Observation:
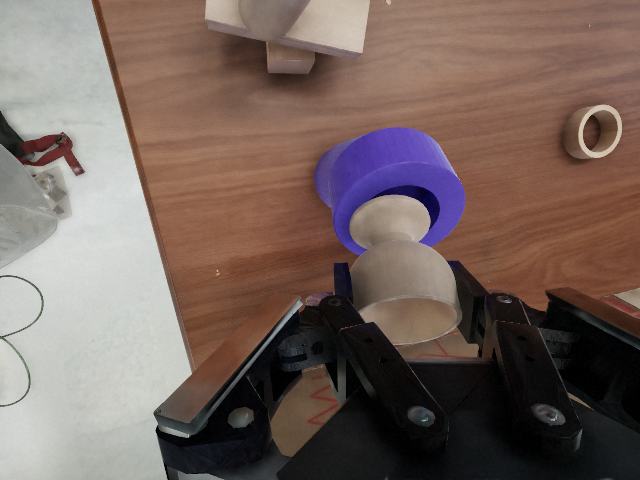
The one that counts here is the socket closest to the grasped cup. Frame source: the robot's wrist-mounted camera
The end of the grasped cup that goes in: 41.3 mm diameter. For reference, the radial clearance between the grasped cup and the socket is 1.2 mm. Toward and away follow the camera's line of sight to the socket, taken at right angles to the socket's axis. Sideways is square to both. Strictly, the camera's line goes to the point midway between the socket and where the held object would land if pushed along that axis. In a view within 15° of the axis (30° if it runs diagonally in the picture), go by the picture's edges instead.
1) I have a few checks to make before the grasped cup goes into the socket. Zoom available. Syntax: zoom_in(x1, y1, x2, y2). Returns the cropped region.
zoom_in(310, 160, 550, 400)
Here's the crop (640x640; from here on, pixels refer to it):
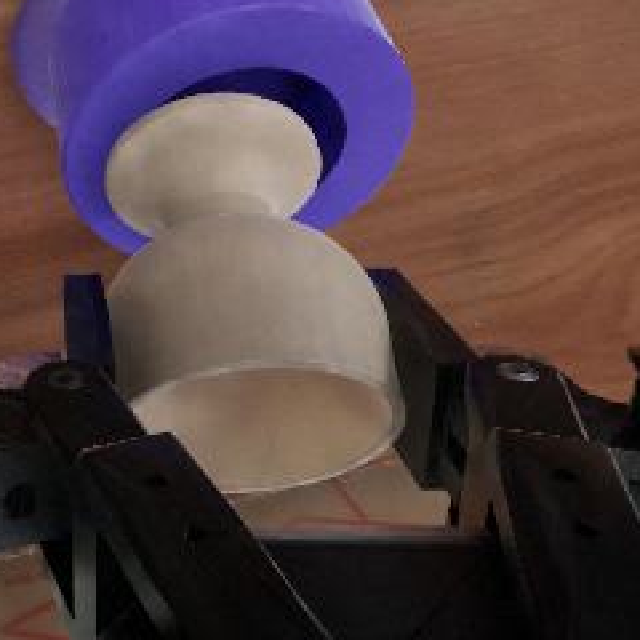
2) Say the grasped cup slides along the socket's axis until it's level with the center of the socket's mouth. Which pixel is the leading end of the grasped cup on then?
[205, 151]
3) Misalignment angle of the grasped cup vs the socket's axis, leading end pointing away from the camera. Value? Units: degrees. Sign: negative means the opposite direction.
-3
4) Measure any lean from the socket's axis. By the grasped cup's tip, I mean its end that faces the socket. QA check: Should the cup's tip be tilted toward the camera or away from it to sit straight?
The tip should be tilted 3° away from the camera.
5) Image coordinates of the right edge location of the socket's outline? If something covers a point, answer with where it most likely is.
[345, 119]
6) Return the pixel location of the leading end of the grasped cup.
[209, 165]
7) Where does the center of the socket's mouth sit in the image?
[236, 154]
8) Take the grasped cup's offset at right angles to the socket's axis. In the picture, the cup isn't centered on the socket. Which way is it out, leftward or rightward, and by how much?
Leftward, 5.8 mm
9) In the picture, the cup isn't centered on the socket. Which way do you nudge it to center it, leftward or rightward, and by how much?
Rightward, 5.8 mm
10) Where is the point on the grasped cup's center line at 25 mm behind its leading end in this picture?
[225, 268]
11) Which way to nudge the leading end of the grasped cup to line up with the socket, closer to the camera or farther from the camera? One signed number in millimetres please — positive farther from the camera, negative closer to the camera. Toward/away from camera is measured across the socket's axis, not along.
3.7
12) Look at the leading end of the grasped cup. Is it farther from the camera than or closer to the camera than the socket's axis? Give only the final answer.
Closer
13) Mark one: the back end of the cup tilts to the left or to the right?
left
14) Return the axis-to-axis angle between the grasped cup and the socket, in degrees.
6
